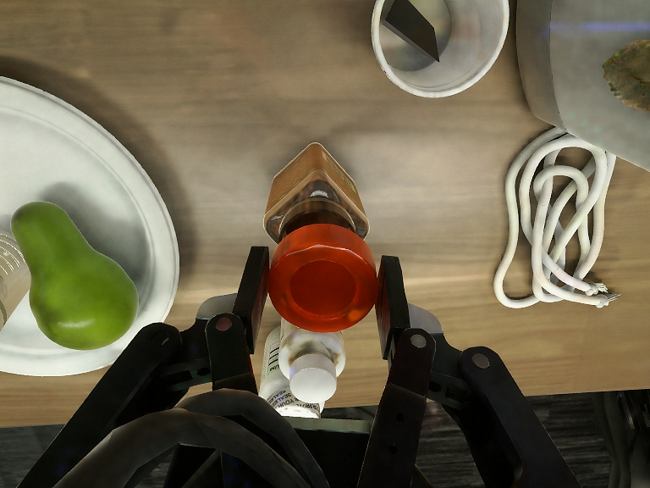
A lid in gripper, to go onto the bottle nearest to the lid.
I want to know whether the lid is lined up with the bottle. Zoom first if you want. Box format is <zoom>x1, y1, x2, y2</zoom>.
<zoom>200, 150, 390, 340</zoom>
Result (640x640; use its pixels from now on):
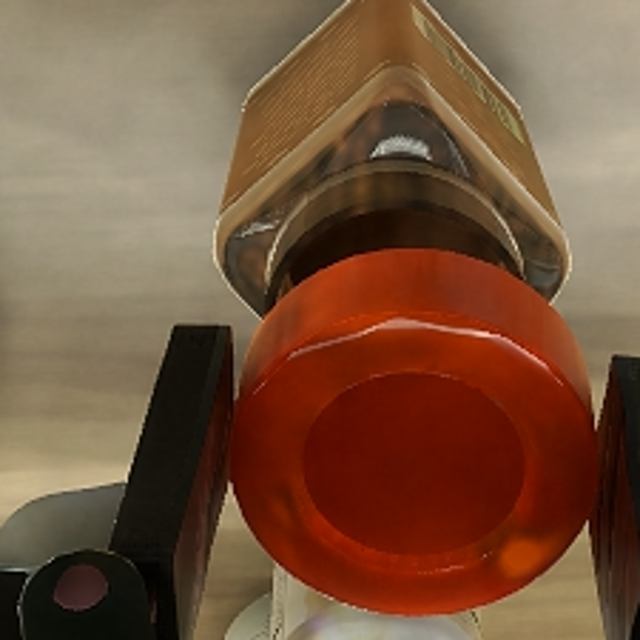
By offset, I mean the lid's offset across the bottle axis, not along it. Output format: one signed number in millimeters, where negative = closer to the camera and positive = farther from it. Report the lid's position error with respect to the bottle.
2
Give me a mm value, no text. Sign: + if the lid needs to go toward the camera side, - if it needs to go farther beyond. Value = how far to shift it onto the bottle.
2
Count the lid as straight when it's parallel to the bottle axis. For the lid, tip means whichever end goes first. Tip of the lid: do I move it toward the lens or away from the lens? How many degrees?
Away from the lens, 3°
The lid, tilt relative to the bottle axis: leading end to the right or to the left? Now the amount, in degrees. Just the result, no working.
3 degrees right
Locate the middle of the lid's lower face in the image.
(415, 405)
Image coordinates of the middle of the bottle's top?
(398, 326)
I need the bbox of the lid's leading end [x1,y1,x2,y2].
[239, 246, 590, 546]
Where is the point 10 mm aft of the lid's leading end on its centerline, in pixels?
(414, 451)
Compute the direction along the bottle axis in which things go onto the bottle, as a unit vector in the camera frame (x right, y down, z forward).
[-0.04, -0.43, 0.90]
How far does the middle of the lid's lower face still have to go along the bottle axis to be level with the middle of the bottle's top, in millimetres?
20 mm
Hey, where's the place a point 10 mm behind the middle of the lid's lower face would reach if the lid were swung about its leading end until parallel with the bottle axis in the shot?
(418, 446)
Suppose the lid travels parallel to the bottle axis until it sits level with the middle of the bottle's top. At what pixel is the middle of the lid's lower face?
(409, 336)
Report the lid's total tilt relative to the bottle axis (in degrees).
5
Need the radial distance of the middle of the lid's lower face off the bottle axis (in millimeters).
2
